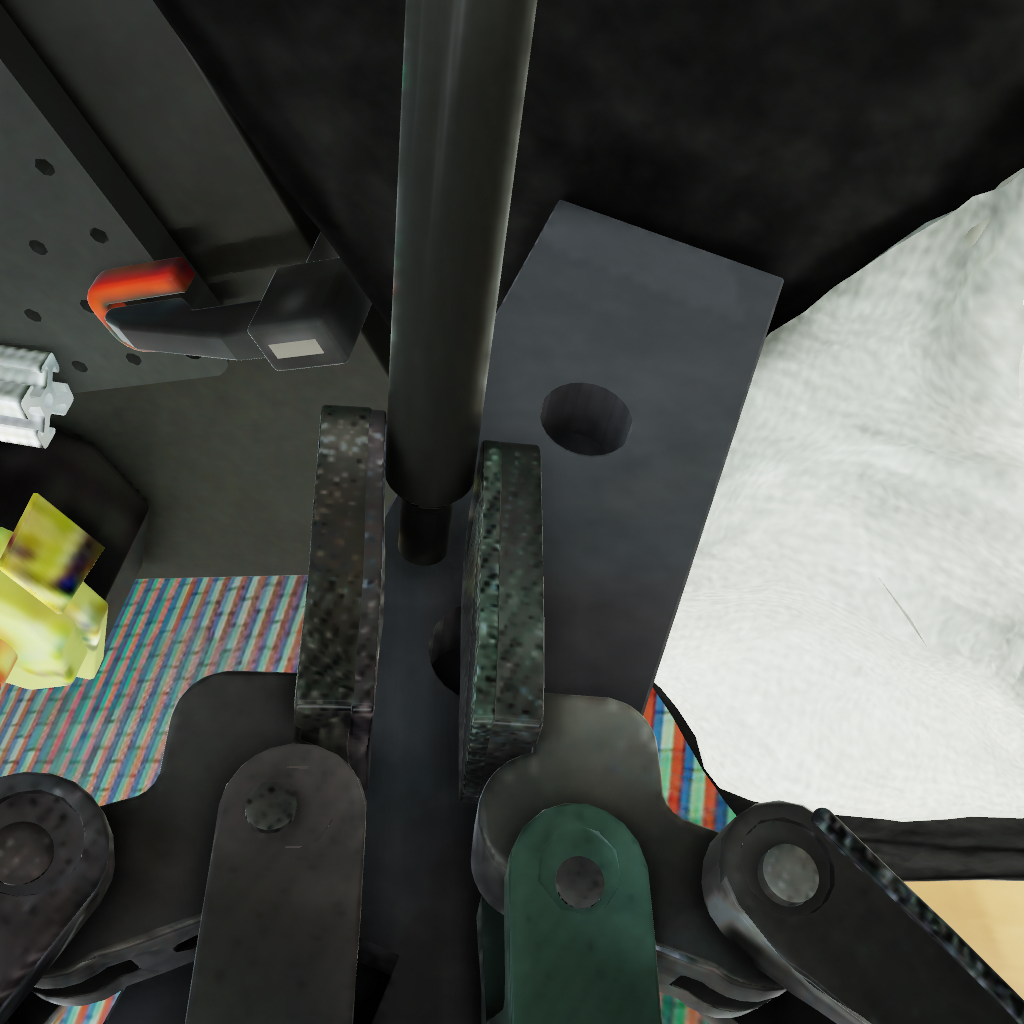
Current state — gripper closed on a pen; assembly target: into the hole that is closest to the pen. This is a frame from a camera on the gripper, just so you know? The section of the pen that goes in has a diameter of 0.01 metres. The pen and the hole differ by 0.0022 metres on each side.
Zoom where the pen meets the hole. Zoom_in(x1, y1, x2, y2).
zoom_in(120, 280, 710, 870)
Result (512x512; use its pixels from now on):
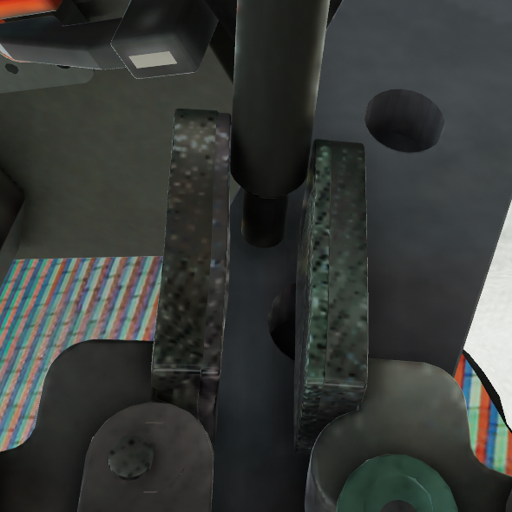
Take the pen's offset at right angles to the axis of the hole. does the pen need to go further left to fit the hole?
no
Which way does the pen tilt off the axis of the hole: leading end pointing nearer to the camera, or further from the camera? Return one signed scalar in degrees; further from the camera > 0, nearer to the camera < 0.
-9
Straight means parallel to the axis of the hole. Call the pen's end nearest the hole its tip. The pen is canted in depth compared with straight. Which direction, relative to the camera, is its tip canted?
Toward the camera
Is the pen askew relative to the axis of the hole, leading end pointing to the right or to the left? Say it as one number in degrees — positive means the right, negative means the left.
1
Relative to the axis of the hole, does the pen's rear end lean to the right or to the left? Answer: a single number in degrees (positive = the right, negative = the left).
-1
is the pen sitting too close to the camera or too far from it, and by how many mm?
too far from the camera, 5.3 mm
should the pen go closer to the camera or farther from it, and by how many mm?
closer to the camera, 5.3 mm
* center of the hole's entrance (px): (315,321)
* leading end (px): (263,231)
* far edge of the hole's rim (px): (322,279)
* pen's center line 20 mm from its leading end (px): (272,126)
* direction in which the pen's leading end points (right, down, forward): [-0.12, 0.68, 0.72]
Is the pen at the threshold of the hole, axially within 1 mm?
no
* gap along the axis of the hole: 14.1 mm
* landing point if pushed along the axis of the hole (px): (257,280)
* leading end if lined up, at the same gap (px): (326,275)
